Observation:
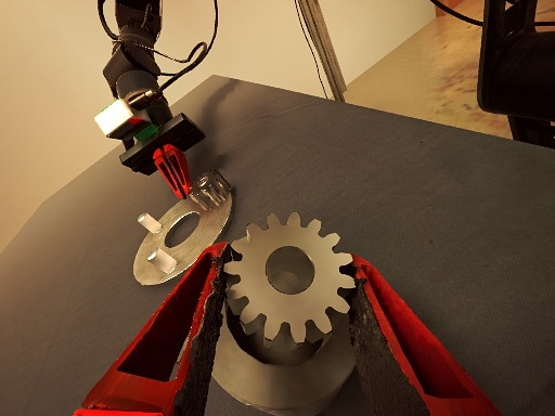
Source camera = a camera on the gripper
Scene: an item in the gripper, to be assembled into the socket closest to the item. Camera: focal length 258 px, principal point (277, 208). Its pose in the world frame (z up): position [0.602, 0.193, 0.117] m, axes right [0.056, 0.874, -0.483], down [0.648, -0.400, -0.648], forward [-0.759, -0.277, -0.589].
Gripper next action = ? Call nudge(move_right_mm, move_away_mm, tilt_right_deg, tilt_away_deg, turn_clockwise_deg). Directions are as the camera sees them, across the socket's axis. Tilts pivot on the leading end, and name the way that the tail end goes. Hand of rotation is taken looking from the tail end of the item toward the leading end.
nudge(0.2, -0.7, 0, 6, 0)
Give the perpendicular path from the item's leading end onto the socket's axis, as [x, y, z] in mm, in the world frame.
[0.7, -0.1, -0.1]
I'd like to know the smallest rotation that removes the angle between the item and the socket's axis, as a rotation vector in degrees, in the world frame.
[-3, -5, 4]
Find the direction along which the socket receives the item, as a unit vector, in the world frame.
[-0.20, -0.54, -0.81]
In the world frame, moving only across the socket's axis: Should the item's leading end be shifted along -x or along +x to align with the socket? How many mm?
0.7 mm +x
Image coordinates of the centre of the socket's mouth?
(281, 301)
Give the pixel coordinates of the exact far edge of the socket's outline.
(295, 255)
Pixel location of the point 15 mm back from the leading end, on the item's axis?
(287, 278)
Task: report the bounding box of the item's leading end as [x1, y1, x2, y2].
[230, 241, 337, 350]
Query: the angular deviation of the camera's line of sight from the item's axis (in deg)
15
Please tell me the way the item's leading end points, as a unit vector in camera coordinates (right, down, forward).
[-0.05, 0.53, 0.84]
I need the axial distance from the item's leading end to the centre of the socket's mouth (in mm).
11.9
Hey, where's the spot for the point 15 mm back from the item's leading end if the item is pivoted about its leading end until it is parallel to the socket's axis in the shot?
(289, 274)
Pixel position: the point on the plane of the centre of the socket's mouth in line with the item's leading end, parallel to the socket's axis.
(281, 300)
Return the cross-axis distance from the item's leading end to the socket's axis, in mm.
0.7
